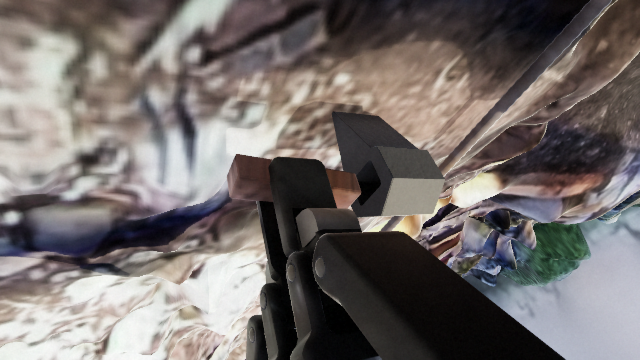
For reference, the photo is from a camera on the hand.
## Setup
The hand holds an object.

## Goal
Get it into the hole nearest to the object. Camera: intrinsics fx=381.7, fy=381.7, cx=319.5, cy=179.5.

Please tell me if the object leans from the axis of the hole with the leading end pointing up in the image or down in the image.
Down
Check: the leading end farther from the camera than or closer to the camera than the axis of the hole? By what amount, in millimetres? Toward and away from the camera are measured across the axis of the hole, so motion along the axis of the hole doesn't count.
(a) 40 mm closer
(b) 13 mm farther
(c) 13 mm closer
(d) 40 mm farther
c
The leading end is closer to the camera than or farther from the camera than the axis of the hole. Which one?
Closer
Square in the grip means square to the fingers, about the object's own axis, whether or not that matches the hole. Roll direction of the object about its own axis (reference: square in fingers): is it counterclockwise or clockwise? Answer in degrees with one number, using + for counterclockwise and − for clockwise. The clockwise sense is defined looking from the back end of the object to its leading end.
0.4
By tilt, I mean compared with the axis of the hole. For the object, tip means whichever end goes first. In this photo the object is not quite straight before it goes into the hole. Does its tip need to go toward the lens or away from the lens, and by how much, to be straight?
Away from the lens, 4.5°
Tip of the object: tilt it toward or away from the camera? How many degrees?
Away, 4.5°
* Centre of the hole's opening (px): (365, 183)
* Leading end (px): (352, 192)
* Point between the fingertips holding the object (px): (288, 176)
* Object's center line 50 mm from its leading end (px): (237, 179)
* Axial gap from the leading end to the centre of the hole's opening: 18 mm
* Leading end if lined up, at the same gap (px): (334, 182)
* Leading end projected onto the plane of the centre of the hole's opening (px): (384, 192)
